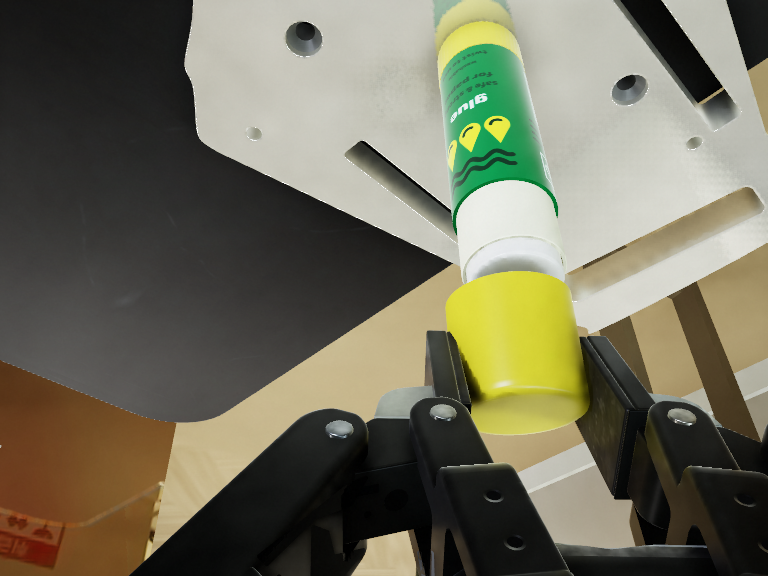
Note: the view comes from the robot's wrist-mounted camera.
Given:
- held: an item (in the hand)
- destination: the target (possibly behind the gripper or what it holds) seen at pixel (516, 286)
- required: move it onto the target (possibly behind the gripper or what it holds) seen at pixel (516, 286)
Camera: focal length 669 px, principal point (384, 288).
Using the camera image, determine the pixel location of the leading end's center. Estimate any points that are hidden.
(507, 303)
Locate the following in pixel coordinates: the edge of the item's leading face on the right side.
(571, 295)
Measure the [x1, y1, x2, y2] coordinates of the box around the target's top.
[468, 253, 565, 316]
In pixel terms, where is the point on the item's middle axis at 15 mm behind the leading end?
(514, 357)
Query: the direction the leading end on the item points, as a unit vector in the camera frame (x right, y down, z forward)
[-0.02, -0.86, 0.51]
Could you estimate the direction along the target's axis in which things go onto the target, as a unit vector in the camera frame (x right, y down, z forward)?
[0.01, -0.75, 0.66]
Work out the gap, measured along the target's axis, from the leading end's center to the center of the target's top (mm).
4.9
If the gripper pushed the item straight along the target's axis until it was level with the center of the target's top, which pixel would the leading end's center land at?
(505, 288)
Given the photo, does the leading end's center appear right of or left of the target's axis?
left
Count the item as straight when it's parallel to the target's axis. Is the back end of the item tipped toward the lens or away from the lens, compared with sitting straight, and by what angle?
Away from the lens, 10°
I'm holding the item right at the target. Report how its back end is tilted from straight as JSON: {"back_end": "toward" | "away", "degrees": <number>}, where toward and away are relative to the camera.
{"back_end": "away", "degrees": 10}
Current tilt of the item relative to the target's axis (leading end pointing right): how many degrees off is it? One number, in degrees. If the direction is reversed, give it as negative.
1
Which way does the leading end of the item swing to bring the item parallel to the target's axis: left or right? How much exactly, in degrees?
1 deg left
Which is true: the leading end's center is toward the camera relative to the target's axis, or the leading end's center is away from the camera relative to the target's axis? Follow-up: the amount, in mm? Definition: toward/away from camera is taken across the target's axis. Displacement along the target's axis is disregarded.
0.2 mm away
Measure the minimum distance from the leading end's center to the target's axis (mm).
2.8
